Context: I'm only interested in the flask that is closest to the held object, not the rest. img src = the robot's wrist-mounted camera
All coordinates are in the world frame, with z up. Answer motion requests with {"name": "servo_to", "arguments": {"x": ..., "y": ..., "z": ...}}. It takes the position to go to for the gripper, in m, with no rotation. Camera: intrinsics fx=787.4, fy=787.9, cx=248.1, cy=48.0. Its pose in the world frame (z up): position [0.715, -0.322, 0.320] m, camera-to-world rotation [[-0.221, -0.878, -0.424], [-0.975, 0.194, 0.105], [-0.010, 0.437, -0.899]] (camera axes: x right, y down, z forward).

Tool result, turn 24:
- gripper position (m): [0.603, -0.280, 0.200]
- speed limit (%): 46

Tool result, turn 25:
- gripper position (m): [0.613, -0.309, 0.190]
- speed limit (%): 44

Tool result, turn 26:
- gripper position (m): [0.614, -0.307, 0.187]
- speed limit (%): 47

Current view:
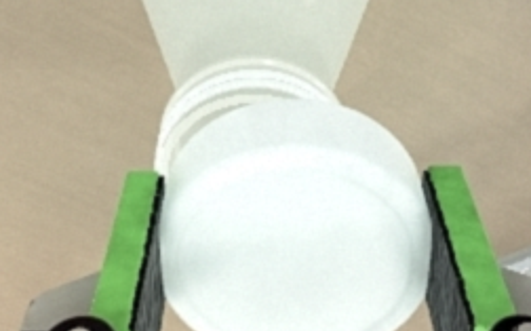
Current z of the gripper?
0.187 m
